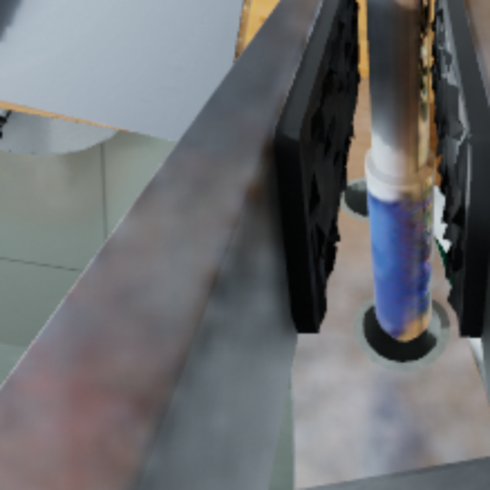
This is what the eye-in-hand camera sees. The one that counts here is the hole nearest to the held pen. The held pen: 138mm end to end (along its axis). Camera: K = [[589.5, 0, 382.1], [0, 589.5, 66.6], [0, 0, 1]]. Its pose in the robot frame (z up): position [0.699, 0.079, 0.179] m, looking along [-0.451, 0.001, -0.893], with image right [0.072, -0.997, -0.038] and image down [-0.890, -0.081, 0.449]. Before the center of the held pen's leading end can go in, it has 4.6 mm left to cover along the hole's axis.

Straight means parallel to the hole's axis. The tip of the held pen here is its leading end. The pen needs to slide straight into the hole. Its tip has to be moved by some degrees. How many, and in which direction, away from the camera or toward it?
5 degrees, toward the camera.
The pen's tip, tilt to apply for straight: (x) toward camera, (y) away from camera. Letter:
x
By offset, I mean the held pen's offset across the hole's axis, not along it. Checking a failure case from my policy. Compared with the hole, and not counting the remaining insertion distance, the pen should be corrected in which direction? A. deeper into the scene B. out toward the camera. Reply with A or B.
A
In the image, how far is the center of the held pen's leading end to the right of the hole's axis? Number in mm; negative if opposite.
0.5
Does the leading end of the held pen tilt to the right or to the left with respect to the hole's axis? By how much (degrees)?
0°
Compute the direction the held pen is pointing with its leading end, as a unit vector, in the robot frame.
[-0.99, -0.09, -0.09]
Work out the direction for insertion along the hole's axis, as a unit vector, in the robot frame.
[-1.00, -0.09, 0.00]
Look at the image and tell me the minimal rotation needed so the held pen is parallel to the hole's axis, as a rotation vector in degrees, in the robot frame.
[0, 5, 0]
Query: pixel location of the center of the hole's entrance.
(400, 326)
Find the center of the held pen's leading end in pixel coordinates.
(403, 324)
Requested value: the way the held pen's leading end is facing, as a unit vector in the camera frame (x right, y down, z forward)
[0.03, 0.85, 0.52]
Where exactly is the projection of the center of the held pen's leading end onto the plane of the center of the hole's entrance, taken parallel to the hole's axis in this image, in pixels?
(403, 339)
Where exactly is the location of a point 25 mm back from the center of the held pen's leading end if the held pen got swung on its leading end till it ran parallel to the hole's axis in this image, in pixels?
(402, 236)
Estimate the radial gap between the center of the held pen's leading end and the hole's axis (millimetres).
3.5
